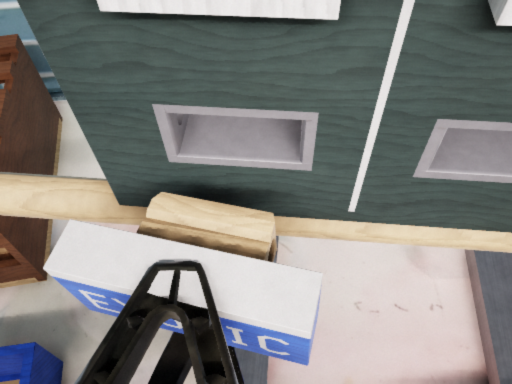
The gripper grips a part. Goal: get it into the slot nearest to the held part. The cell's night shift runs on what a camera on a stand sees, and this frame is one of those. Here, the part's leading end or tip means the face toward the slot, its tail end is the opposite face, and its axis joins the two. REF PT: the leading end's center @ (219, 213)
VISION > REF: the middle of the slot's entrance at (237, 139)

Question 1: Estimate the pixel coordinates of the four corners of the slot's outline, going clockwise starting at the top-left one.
(167, 113), (304, 121), (300, 162), (178, 155)
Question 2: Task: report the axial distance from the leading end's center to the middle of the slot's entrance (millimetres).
19
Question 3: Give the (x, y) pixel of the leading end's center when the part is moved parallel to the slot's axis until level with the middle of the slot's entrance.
(227, 167)
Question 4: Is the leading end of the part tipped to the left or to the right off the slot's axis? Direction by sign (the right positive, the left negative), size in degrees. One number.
9
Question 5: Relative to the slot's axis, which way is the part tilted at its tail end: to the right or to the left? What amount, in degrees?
9° left
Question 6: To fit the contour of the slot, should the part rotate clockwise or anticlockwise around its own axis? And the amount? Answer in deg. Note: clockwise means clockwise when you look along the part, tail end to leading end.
3° clockwise
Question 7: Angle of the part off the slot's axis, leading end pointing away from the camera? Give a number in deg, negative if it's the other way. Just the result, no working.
-3
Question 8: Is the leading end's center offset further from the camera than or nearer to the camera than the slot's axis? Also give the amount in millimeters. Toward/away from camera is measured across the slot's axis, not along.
16 mm further
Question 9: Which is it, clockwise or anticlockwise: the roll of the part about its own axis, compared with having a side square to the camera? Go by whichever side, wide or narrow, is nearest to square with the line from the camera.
anticlockwise
